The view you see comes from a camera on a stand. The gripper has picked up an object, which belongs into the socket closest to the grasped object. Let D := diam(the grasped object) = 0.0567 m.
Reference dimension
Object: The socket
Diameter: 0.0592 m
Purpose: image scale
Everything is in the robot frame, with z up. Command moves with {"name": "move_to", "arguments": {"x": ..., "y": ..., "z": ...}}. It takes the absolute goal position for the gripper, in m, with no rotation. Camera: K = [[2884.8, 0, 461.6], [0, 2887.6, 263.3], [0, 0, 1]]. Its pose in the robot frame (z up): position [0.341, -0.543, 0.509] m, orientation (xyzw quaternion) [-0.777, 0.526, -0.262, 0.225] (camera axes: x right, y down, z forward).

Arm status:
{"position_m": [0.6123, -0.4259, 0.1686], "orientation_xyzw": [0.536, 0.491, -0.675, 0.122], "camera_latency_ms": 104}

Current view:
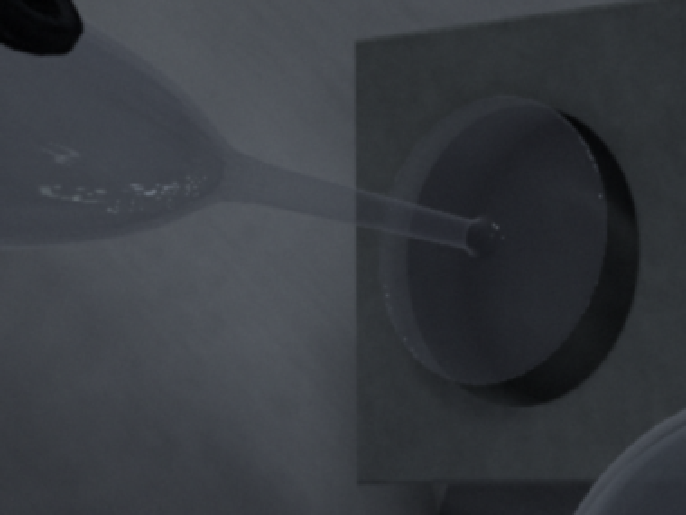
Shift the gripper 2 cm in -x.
{"name": "move_to", "arguments": {"x": 0.5923, "y": -0.4259, "z": 0.1686}}
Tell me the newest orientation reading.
[0.536, 0.491, -0.675, 0.122]
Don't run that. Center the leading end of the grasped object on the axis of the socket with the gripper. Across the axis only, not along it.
{"name": "move_to", "arguments": {"x": 0.6098, "y": -0.4286, "z": 0.1685}}
